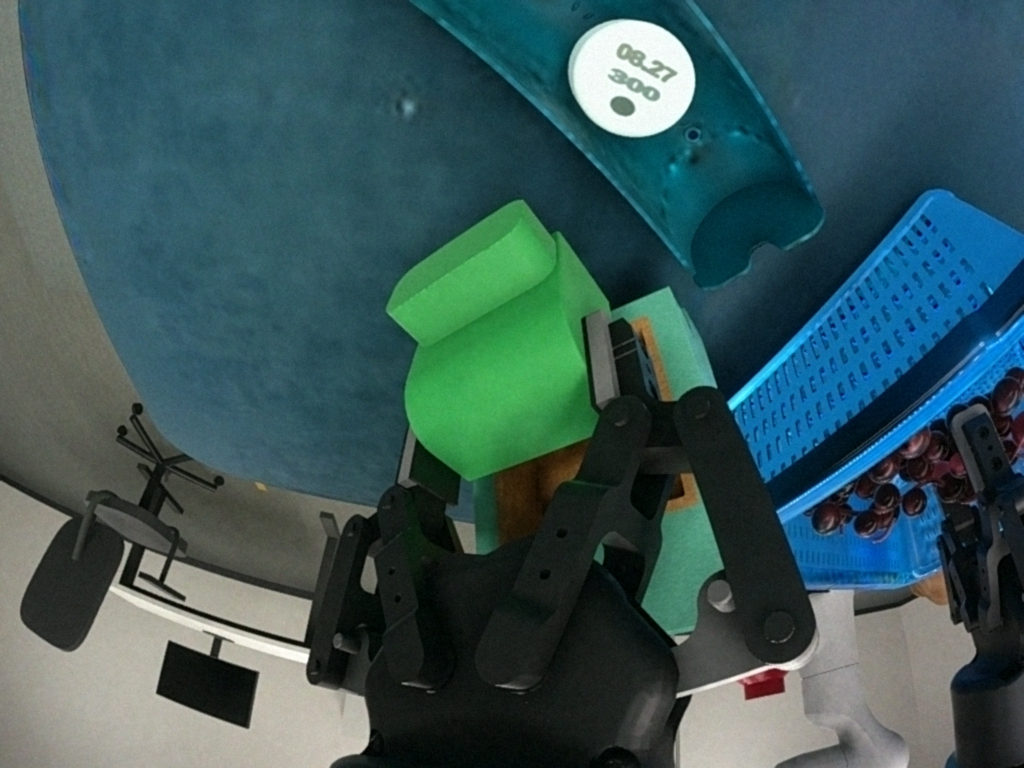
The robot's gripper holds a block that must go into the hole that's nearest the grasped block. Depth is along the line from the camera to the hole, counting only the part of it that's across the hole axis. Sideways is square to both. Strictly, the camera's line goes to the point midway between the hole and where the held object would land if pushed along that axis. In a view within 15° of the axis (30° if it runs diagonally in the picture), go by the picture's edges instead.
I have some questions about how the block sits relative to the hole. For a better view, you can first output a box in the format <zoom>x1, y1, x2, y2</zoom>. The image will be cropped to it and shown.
<zoom>460, 190, 890, 620</zoom>
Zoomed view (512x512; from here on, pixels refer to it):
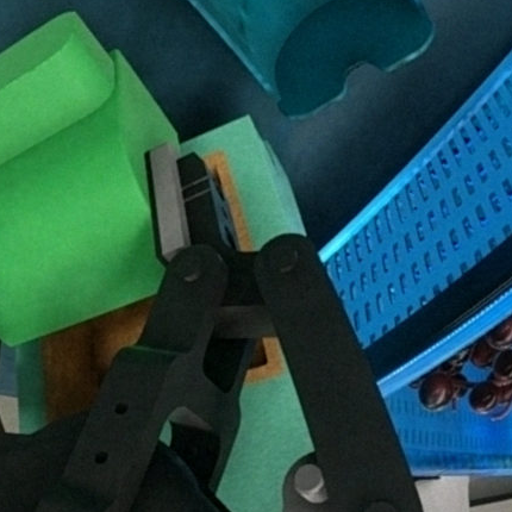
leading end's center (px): (98, 234)
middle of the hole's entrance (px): (138, 289)
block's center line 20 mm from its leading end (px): (60, 193)
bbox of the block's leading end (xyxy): [9, 132, 200, 347]
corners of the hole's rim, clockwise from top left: (42, 234), (215, 162), (268, 364), (56, 418)
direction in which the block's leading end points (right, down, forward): [0.58, 0.60, 0.55]
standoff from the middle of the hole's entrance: 12.2 mm
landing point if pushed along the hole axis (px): (116, 249)
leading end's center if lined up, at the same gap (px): (120, 276)

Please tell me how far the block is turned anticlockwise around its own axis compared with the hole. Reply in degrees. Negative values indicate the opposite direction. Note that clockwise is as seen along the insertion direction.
1

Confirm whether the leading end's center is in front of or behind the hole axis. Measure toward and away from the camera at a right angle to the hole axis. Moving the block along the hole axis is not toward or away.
behind

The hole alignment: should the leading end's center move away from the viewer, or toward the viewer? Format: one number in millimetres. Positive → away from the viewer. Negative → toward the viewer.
-16.7

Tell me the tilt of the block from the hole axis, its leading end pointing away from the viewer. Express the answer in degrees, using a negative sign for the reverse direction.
-14

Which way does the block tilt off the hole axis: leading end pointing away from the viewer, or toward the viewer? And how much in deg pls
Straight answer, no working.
14 deg toward

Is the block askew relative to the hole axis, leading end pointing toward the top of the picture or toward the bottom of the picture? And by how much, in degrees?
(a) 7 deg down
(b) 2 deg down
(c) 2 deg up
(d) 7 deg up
a

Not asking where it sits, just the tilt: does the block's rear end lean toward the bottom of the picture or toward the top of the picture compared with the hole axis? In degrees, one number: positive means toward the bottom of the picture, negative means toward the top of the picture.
-7

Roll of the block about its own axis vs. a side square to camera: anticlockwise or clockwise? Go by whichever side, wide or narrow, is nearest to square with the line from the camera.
clockwise
